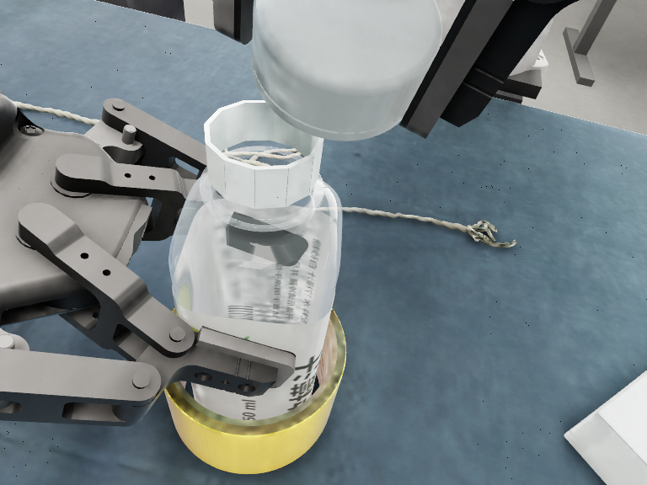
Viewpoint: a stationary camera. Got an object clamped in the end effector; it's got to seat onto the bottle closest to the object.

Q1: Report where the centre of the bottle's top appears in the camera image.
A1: [264, 131]
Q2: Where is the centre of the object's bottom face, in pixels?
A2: [336, 68]
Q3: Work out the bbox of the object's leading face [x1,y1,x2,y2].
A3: [252, 4, 417, 141]
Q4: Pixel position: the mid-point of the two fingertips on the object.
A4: [342, 44]
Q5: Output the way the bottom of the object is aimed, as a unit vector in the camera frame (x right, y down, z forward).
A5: [-0.14, 0.34, 0.93]
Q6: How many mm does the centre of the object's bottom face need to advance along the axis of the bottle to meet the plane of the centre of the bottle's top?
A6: 26.2 mm
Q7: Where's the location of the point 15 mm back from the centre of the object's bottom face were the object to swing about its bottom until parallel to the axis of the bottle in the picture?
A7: [346, 4]
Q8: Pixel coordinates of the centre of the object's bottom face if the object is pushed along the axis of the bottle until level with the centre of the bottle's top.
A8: [323, 155]
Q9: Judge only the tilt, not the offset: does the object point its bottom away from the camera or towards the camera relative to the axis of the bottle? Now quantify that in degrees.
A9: Away, 22 degrees
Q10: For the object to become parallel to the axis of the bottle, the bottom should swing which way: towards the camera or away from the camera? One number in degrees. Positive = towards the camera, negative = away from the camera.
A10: 22
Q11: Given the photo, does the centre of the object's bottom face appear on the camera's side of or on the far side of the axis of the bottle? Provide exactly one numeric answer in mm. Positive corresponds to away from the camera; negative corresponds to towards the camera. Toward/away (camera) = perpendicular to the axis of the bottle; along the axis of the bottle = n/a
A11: -8.4
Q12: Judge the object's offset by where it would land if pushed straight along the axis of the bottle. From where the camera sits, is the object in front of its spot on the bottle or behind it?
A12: in front
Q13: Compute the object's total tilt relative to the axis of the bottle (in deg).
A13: 22 degrees
